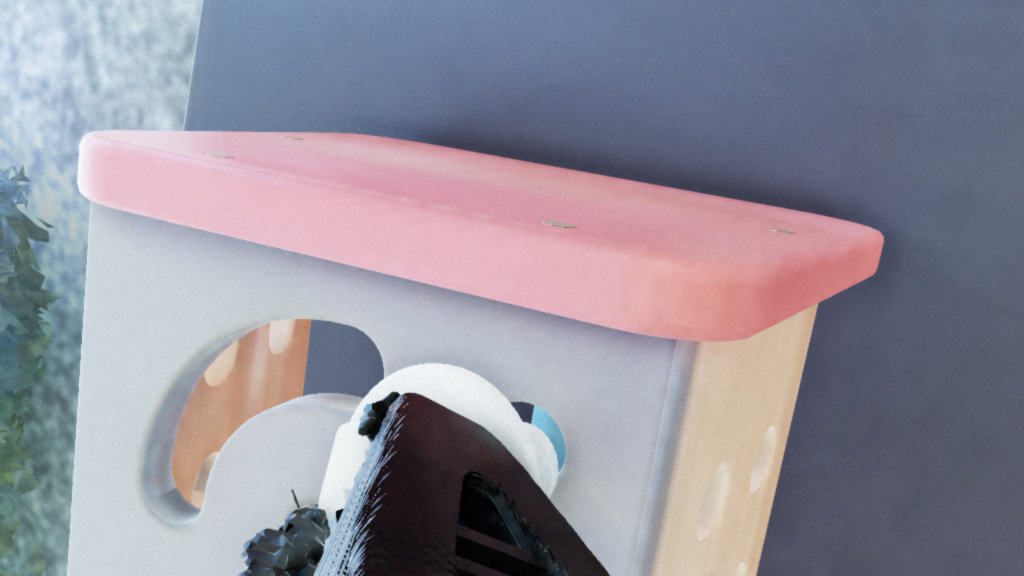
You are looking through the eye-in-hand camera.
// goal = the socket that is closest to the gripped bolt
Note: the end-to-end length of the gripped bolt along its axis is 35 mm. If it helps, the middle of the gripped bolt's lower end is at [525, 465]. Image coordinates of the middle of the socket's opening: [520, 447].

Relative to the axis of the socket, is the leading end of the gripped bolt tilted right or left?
right
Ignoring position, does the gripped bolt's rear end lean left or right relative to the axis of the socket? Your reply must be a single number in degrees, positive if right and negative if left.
-11
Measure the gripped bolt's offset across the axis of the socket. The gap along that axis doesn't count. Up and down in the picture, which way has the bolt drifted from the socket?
Down
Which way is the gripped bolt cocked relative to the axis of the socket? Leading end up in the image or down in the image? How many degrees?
down, 10 deg
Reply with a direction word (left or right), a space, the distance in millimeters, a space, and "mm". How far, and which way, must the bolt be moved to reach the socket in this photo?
left 3.2 mm
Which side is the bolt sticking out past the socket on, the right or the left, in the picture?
right
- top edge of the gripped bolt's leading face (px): [530, 422]
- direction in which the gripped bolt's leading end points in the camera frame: [0.54, 0.06, 0.84]
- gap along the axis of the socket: 5.8 mm
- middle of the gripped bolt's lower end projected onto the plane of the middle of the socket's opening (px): [538, 454]
